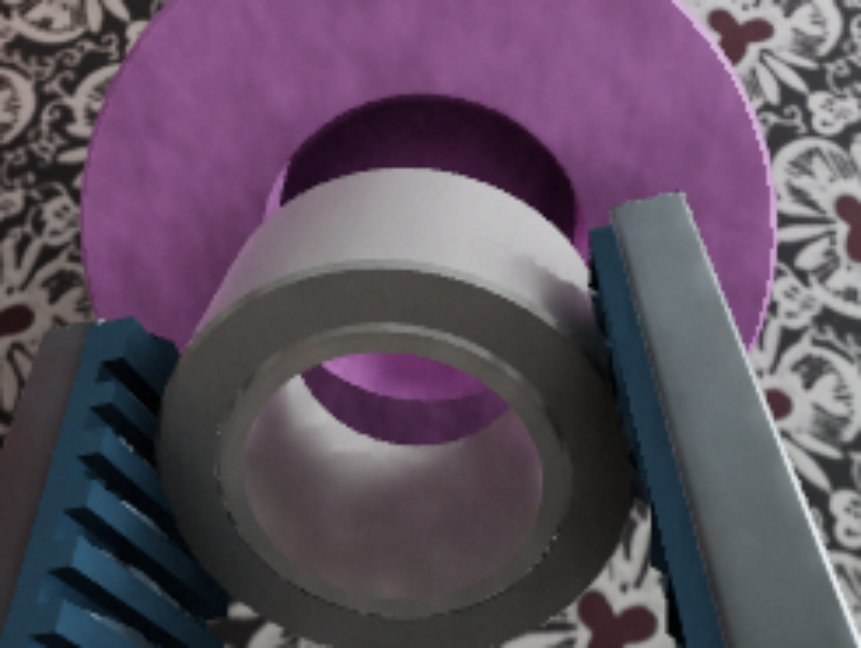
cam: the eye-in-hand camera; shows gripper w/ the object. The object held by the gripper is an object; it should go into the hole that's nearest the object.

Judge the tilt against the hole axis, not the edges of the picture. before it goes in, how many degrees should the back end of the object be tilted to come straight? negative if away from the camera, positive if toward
+5.5°
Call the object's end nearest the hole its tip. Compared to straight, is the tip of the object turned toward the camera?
Yes
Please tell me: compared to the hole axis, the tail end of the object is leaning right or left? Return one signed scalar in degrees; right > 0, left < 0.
-1.0
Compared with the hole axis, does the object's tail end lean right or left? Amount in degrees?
Left, 1.0 deg
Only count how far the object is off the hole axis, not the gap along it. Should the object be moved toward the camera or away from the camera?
toward the camera
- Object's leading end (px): x=411, y=346
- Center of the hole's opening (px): x=423, y=253
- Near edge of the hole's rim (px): x=441, y=94
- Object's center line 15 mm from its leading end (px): x=396, y=449
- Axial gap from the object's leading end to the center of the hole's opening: 19.4 mm
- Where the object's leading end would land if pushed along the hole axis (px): x=420, y=267
